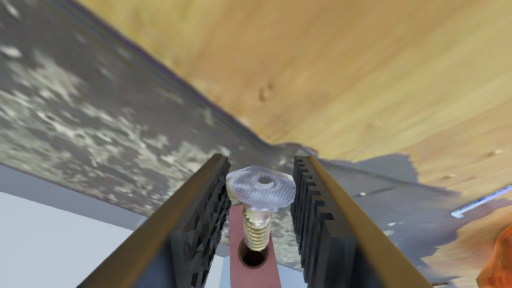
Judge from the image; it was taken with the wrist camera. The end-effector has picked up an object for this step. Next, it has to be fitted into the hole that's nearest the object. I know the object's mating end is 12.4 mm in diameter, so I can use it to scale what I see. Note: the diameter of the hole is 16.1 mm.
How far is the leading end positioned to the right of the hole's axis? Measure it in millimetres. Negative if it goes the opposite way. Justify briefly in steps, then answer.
Leading end at (256, 238), hole at (253, 250)
Gap along the axis ≈ 22.6 mm
Pushed straight in, it lands at (256, 253)
Its miss has a component of 3.4 px to the right
Scale that way ≈ 1.68 px/mm
Offset = 3.4 / 1.68 = 2.0 mm
So: 2.0
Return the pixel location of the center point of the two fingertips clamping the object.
(262, 183)
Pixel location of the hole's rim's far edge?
(253, 236)
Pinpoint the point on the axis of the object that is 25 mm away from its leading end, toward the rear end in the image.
(257, 214)
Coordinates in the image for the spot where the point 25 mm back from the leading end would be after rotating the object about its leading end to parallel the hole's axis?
(256, 214)
